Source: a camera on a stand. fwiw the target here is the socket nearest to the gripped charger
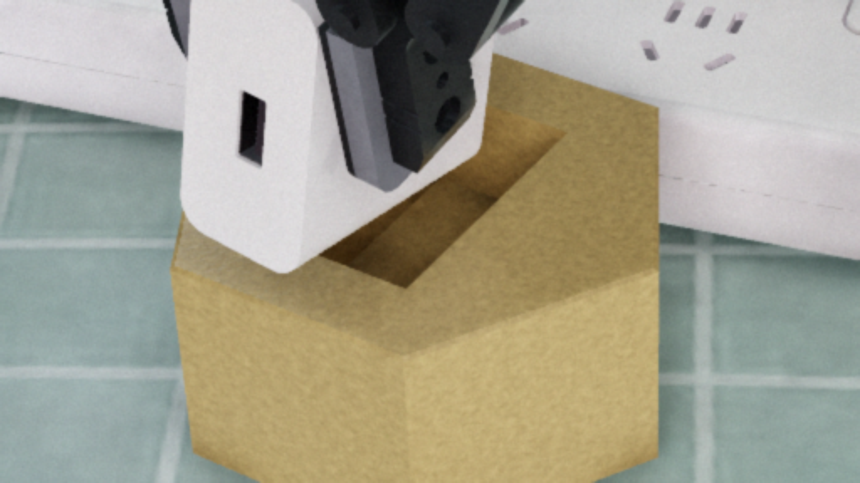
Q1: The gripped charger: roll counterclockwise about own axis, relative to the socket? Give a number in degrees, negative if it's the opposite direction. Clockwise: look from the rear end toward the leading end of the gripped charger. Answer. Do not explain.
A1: -4
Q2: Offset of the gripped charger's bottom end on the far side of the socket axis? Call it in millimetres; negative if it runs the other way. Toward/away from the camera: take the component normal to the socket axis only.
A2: -15.2
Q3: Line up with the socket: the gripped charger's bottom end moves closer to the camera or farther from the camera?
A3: farther
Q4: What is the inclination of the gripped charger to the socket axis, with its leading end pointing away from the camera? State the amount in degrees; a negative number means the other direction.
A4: -3
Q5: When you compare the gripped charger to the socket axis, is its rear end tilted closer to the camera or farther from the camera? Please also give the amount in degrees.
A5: 3° farther
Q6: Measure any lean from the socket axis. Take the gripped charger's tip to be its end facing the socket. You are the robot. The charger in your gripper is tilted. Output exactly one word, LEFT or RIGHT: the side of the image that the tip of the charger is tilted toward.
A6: LEFT
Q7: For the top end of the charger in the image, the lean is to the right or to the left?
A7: right
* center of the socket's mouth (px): (421, 183)
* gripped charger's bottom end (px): (331, 194)
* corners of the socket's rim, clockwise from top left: (269, 236), (436, 87), (568, 132), (406, 289)
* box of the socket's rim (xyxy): [269, 87, 568, 289]
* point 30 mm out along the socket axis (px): (413, 41)
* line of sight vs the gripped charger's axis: 57°
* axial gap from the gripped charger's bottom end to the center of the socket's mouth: 10.4 mm
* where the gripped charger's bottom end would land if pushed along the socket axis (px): (335, 242)
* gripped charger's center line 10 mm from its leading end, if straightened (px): (328, 146)
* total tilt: 9°
